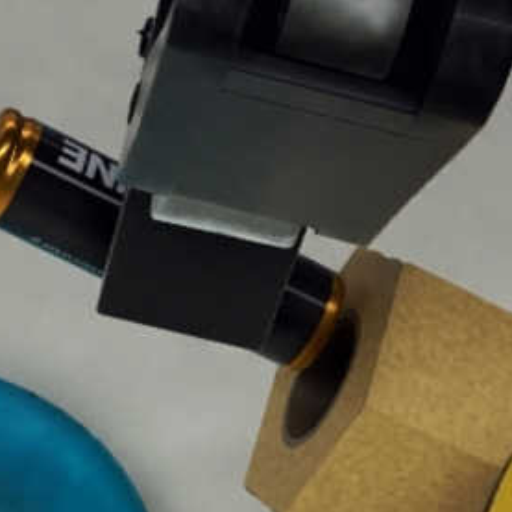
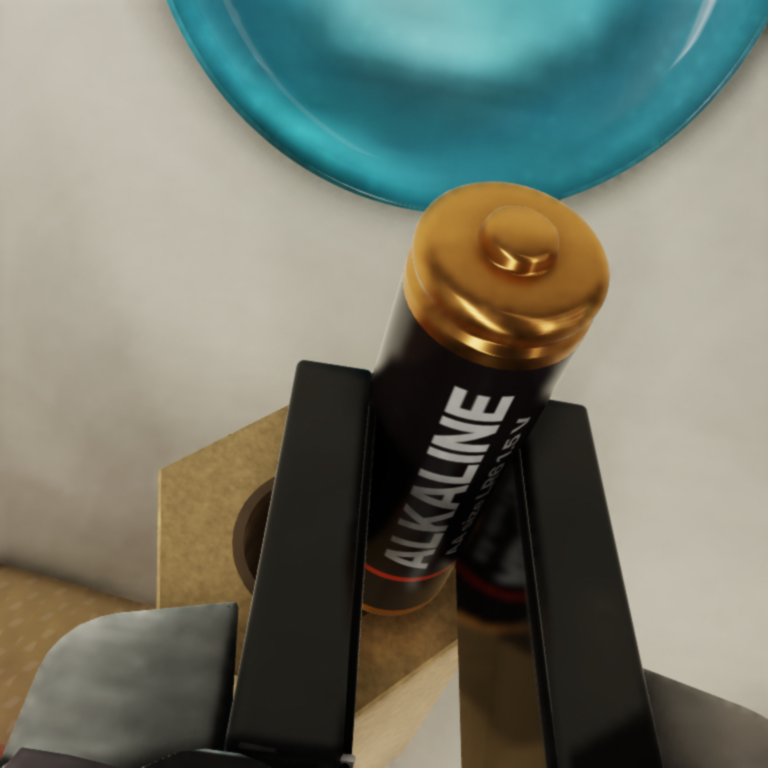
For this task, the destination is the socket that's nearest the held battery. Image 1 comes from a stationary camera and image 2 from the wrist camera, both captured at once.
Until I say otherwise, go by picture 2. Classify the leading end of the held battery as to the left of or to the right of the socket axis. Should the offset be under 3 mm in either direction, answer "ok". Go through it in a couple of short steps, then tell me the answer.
Leading end at (385,557), socket at (320,541)
Gap along the axis ≈ 1.7 mm
Pushed straight in, it lands at (382,564)
Its miss has a component of 66.1 px to the right
Scale that way ≈ 8.93 px/mm
Offset = 66.1 / 8.93 = 7.4 mm
Answer: right
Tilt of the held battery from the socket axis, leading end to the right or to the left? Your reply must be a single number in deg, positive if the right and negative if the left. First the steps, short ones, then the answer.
Leading end at (385,557)
50 mm back along its center line: (521,232)
If it were straight, that would be at (509,225)
The difference has a component of 13.4 px to the right
At about 14.87 px/mm, that's 13.4 / 14.87 = 0.9 mm
Its tail end leans asin(0.9 / 50) = 1° that way, so its leading end points to the left
Answer: -1
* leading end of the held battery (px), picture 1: (320,325)
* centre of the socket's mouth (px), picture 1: (320,378)
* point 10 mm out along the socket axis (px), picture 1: (252,346)
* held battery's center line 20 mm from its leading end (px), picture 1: (185,257)
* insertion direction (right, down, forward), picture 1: [0.87, 0.40, 0.29]
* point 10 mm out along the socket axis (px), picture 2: (331,497)
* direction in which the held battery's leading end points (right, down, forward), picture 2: [-0.18, 0.59, 0.79]
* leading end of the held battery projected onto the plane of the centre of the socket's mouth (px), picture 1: (331,330)
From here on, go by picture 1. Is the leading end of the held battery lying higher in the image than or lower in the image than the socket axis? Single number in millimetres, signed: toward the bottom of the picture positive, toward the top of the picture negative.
-6.1
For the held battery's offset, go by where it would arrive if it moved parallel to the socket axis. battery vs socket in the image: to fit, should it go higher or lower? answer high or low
low
